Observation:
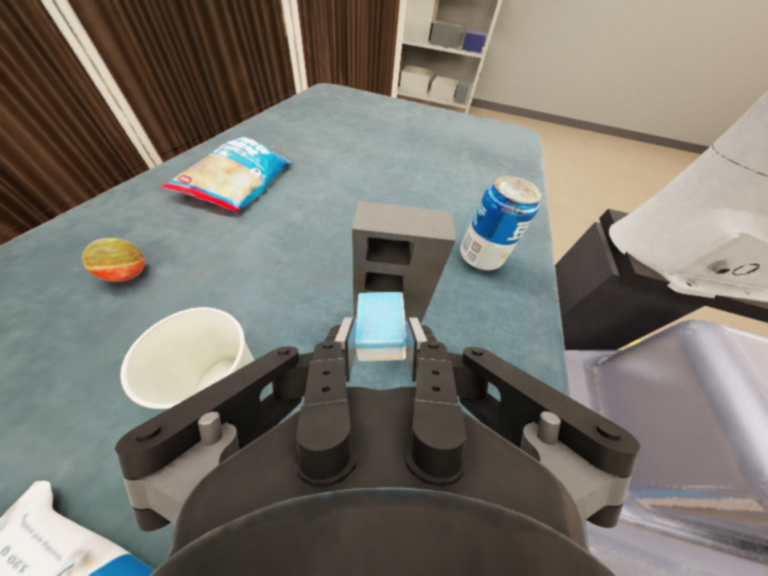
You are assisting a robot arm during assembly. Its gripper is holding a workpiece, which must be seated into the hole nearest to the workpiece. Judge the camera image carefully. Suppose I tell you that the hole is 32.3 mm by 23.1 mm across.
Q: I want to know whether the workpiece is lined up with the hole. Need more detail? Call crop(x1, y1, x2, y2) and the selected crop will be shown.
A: crop(290, 240, 460, 410)
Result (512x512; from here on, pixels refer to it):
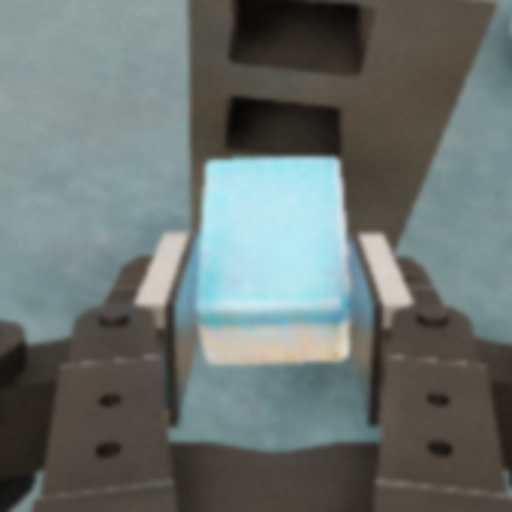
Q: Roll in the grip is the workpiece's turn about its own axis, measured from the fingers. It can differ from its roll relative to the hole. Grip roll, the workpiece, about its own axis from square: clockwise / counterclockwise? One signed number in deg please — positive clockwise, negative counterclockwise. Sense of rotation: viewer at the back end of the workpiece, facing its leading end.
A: -3
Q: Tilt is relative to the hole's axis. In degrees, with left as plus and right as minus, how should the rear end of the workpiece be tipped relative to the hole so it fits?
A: +4°
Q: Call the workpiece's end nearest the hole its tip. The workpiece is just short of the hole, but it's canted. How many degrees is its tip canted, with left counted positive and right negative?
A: +4°
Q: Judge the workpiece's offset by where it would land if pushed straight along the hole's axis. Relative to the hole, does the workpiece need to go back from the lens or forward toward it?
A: Back from the lens, 4.2 mm.
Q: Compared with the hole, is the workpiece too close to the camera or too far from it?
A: Too close
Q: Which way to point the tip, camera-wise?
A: Toward the camera.
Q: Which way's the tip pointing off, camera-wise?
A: Away from the camera.
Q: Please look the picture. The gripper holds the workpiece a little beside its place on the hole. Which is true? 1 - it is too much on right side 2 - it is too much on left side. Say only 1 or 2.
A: 2
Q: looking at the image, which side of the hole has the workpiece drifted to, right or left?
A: left
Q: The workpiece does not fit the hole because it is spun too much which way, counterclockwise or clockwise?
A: counterclockwise
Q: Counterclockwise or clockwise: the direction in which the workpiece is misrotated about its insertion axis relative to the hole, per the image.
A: counterclockwise
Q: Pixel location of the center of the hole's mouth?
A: [285, 130]
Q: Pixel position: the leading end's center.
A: [274, 186]
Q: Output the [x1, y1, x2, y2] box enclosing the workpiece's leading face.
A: [206, 152, 338, 216]
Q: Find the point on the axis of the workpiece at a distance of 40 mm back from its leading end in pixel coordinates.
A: [274, 328]
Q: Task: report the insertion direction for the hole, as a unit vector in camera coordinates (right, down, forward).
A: [0.06, -0.79, 0.61]
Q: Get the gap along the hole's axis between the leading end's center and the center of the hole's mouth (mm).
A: 21.4 mm
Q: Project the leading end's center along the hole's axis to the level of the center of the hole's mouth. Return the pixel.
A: [279, 119]
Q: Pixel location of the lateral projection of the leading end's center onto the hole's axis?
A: [280, 196]
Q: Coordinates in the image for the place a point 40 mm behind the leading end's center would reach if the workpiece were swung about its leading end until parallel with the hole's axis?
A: [260, 338]
